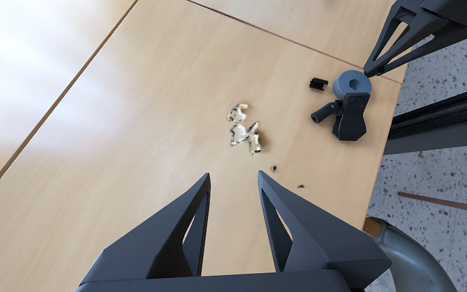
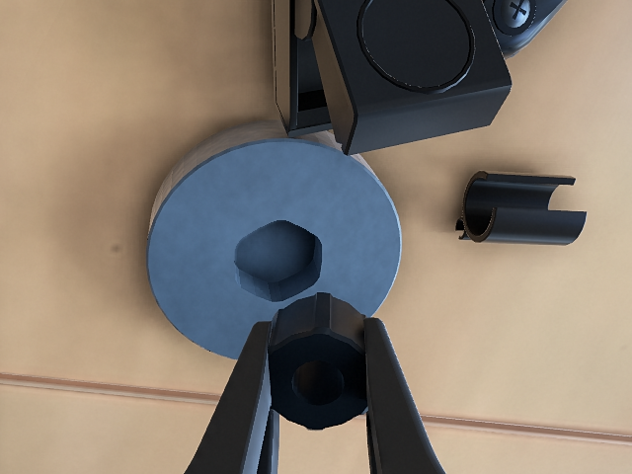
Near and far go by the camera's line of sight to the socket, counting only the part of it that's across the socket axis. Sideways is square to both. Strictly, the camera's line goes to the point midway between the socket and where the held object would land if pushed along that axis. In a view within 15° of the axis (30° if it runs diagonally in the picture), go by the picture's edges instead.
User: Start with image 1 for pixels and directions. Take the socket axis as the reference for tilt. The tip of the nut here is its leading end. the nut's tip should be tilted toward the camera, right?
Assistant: no
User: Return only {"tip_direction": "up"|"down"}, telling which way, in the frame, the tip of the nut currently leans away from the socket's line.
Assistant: {"tip_direction": "up"}
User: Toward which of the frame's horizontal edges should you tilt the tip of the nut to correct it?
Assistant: Toward the bottom edge
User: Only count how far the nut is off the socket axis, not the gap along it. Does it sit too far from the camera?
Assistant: No.
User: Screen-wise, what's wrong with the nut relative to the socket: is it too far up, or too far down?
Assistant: It's too far up on the screen.
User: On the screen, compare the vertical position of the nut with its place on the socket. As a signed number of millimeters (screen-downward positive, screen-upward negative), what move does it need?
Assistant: +3.7 mm
